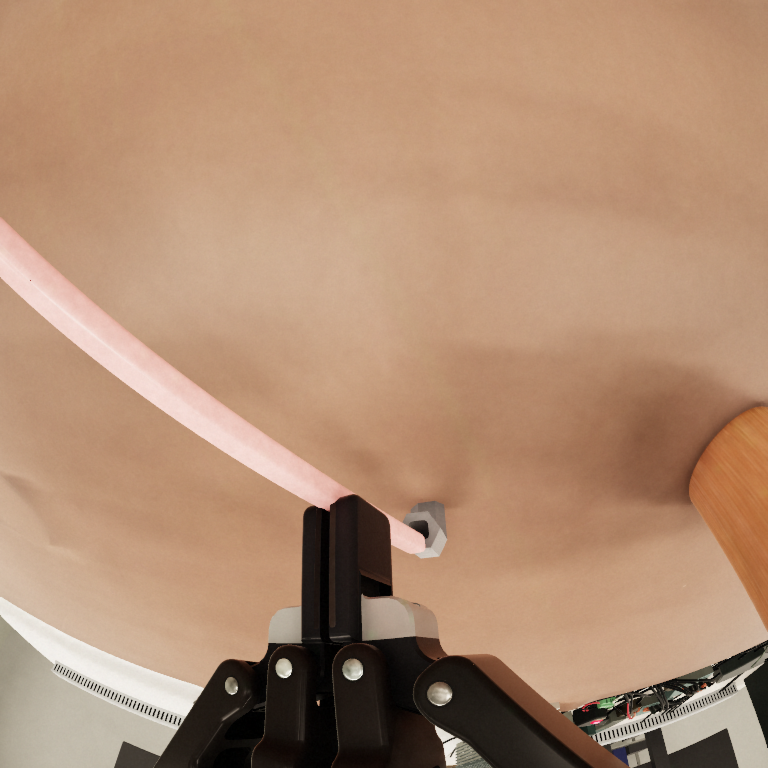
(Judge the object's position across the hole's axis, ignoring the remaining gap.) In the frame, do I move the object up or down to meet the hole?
up
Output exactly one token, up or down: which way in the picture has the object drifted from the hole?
down
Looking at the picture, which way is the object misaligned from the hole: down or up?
Down
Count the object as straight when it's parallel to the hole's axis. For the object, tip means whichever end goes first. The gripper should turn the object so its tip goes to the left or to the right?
So the tip goes to the left.
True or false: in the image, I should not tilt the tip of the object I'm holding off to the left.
False
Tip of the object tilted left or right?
Right
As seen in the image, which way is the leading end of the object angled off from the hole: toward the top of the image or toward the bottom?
bottom
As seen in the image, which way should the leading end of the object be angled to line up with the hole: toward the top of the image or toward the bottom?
top
